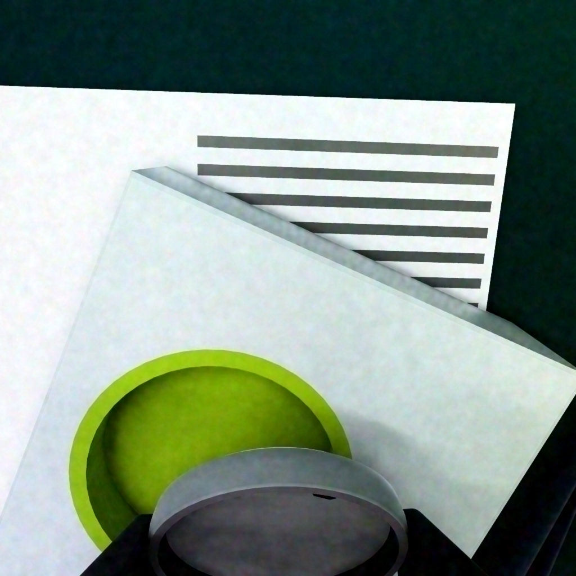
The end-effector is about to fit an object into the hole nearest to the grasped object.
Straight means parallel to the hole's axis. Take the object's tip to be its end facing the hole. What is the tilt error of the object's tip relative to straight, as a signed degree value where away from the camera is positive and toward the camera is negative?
-23°
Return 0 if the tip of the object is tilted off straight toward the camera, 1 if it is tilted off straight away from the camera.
0
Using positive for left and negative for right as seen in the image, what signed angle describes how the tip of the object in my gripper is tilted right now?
2°
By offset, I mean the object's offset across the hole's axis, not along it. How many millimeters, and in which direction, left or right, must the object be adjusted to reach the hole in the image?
13.9 mm, left
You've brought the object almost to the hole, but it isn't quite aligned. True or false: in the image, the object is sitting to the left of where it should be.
False
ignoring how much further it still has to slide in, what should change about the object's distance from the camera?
make it farther
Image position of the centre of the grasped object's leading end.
(278, 511)
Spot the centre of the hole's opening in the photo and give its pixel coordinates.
(212, 482)
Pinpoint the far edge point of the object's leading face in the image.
(268, 566)
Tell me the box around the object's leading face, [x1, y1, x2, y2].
[160, 440, 394, 566]
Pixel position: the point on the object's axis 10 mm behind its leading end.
(279, 564)
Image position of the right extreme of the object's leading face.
(392, 514)
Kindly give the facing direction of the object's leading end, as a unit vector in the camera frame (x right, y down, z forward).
[-0.03, -0.61, 0.79]
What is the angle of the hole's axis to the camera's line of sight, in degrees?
35 degrees
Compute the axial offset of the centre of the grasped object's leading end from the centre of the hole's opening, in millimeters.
10.9 mm
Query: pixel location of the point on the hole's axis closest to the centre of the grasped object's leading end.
(206, 516)
